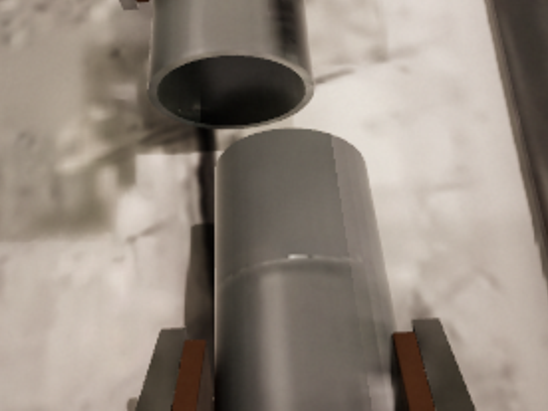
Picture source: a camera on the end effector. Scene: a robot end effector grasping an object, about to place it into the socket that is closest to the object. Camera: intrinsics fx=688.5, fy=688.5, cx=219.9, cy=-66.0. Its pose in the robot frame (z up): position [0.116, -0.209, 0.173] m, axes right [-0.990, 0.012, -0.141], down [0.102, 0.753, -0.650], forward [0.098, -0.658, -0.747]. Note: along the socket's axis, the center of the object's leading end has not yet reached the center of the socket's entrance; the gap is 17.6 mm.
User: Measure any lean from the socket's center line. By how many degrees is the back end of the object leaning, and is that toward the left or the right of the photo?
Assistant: 2°, toward the left.
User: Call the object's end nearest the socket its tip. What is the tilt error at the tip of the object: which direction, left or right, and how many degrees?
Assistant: Right, 2°
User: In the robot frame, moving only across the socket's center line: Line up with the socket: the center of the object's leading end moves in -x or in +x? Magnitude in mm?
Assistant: +x, 10 mm
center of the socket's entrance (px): [230, 91]
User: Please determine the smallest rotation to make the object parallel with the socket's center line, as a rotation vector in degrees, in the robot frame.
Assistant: [-11, 0, 1]
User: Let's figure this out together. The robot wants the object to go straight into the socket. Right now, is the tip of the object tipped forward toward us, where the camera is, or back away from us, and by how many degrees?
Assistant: Back away from us, 11 degrees.
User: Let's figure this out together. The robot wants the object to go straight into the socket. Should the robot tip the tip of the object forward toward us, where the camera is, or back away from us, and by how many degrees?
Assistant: Forward toward us, 11 degrees.
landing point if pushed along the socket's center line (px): [283, 83]
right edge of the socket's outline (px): [305, 88]
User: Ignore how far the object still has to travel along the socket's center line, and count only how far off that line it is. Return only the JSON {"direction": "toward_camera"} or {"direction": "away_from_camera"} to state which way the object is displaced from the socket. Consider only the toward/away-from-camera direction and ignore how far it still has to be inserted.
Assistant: {"direction": "toward_camera"}
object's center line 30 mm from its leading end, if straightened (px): [306, 370]
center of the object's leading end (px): [290, 172]
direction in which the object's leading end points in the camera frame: [0.03, -0.63, 0.78]
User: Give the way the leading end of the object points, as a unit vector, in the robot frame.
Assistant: [-0.01, -0.98, -0.18]
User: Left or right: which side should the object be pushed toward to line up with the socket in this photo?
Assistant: left
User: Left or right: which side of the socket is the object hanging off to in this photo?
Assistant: right
